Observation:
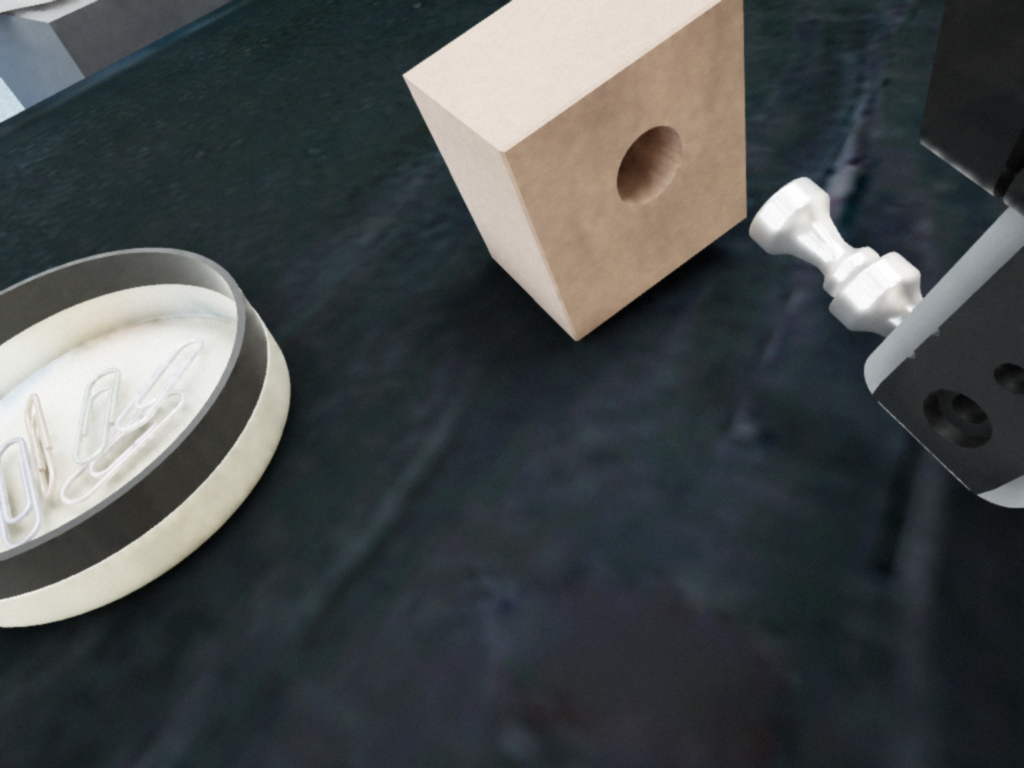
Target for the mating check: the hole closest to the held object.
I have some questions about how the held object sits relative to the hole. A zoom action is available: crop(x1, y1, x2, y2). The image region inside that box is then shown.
crop(464, 0, 1024, 560)
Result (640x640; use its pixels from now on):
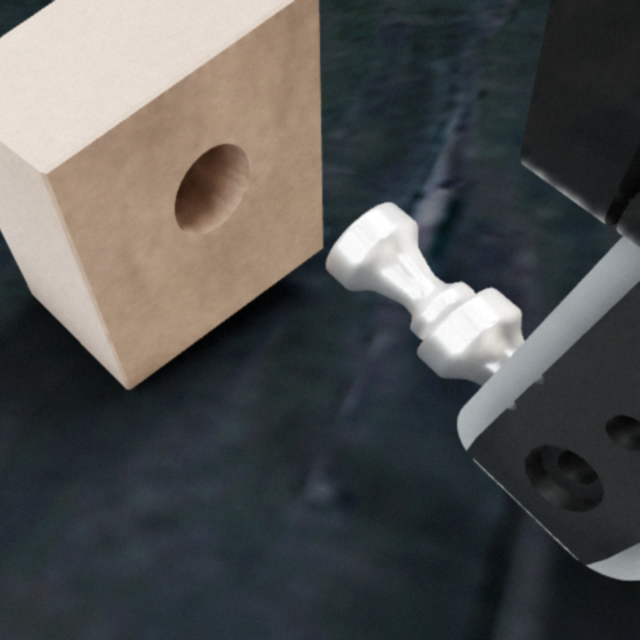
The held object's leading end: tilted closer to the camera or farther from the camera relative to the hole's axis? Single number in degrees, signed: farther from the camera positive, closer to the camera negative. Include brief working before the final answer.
If it were straight, the held object would be seen about 60° from end-on
It's seen about 70° from end-on
Its tail end leans 70 - 60 = 10° farther from the camera, so its leading end points closer to the camera
Answer: -10
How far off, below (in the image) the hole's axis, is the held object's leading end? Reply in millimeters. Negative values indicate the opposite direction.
-4.5
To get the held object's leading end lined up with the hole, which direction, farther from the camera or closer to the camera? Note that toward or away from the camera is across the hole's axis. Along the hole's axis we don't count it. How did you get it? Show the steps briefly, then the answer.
Leading end at (358, 237), hole at (212, 191)
Gap along the axis ≈ 21.4 mm
Pushed straight in, it lands at (248, 173)
Its miss has a component of 21.4 px farther from the camera
Scale that way ≈ 4.37 px/mm
Offset = 21.4 / 4.37 = 4.9 mm
Answer: Closer
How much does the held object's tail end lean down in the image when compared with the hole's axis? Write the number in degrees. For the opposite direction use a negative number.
10
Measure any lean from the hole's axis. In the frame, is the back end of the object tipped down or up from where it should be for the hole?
down
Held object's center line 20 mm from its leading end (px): (477, 343)
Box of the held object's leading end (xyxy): [324, 200, 393, 270]
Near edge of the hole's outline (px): (184, 175)
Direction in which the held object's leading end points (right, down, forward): [-0.53, -0.74, 0.40]
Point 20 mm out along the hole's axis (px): (311, 253)
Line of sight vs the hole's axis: 49°
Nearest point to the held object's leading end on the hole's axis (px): (319, 258)
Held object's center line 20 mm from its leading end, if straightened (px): (494, 315)
